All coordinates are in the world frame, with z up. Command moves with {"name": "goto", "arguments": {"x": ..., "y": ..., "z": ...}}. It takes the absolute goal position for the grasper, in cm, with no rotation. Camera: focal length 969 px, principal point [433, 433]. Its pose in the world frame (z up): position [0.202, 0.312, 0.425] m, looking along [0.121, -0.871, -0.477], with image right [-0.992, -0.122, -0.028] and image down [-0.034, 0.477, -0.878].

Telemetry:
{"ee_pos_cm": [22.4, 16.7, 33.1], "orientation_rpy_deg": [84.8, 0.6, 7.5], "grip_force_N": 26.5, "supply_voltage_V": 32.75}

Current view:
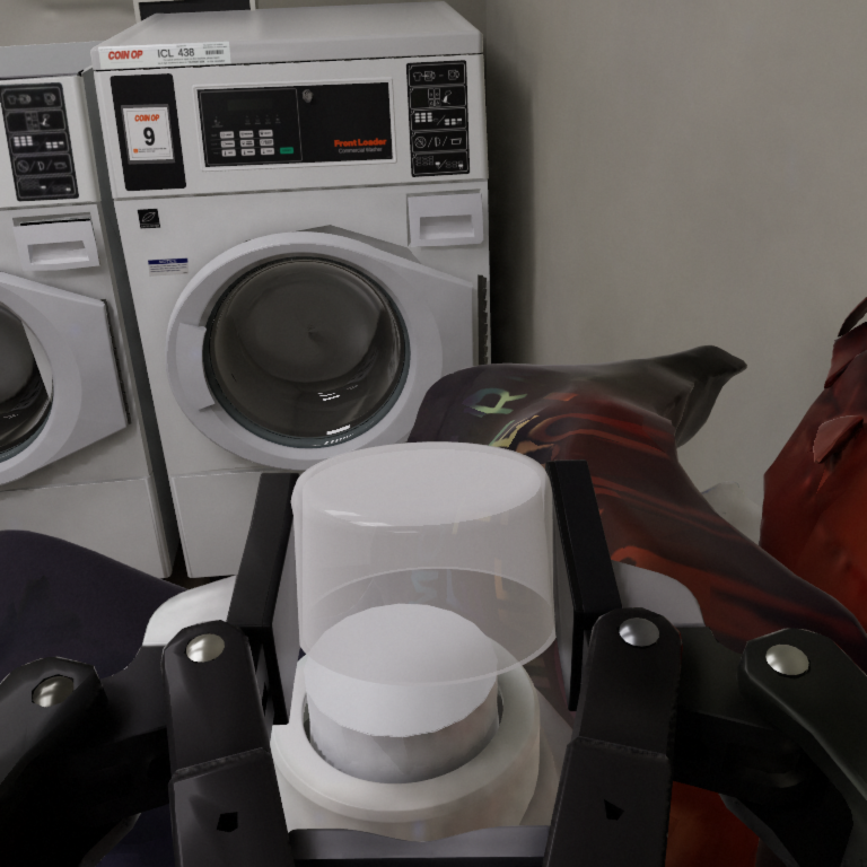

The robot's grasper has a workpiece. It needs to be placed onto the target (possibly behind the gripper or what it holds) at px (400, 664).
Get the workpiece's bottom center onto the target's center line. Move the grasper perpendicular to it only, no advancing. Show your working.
Now at [22.4, 16.7, 33.1]
Move by [0.9, -2.0, 0.0]
x: 22.4 + 0.9 = 23.3
y: 16.7 - 2.0 = 14.7
z: 33.1 + 0.0 = 33.1
Final answer: {"name": "goto", "arguments": {"x": 23.3, "y": 14.7, "z": 33.1}}
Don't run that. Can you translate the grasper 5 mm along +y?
{"name": "goto", "arguments": {"x": 22.4, "y": 17.2, "z": 33.1}}
